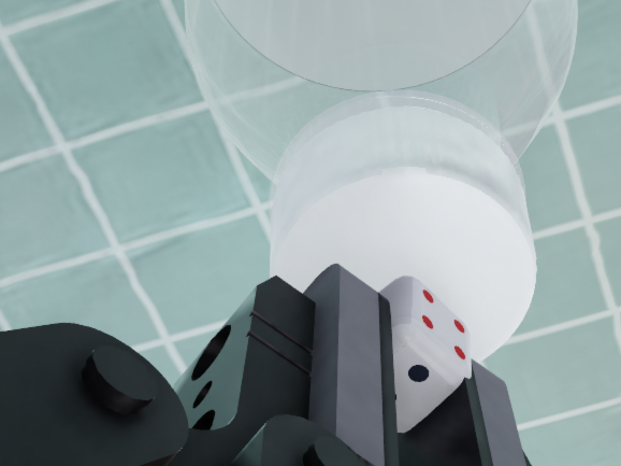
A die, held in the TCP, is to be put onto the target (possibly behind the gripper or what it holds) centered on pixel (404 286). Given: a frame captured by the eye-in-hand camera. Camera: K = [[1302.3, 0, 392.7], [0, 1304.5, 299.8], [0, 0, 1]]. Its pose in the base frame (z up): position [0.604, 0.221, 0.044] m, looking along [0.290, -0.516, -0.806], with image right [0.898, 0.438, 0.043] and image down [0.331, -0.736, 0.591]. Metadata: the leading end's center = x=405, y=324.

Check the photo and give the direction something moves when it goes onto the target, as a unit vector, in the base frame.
[0.00, 0.00, -1.00]
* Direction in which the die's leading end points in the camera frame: [0.03, -0.53, 0.85]
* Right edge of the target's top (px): x=537, y=275
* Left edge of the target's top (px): x=271, y=298
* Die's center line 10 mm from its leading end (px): x=402, y=377
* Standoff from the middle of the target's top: 0.0039 m
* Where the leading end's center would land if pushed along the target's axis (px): x=403, y=303
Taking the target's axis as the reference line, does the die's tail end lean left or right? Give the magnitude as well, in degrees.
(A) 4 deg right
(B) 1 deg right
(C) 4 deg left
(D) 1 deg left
C
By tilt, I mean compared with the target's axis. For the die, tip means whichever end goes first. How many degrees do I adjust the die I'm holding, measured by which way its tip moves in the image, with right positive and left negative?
-4°
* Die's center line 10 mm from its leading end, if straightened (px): x=409, y=383
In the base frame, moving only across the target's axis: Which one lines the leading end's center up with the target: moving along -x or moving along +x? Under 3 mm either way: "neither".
neither
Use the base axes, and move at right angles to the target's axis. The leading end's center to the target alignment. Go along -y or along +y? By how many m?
+y, 0.0021 m
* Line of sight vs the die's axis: 33 deg
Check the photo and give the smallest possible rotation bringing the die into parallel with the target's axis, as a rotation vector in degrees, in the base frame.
[2, 6, 0]
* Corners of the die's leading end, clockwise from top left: x=333, y=321, x=408, y=262, x=476, y=328, x=401, y=383
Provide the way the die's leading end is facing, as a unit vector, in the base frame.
[0.10, -0.04, -0.99]
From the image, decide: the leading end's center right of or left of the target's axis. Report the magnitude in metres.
Left, 0.0003 m
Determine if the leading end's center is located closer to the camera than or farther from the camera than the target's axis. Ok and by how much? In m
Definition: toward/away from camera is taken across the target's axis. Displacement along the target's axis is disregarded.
Farther, 0.0023 m
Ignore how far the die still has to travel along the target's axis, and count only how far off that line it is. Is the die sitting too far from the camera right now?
Yes
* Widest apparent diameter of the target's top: 267 px
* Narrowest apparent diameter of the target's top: 216 px
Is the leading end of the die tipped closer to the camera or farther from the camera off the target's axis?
Farther
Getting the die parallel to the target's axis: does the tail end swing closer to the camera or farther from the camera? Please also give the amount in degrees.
Farther, 5 deg
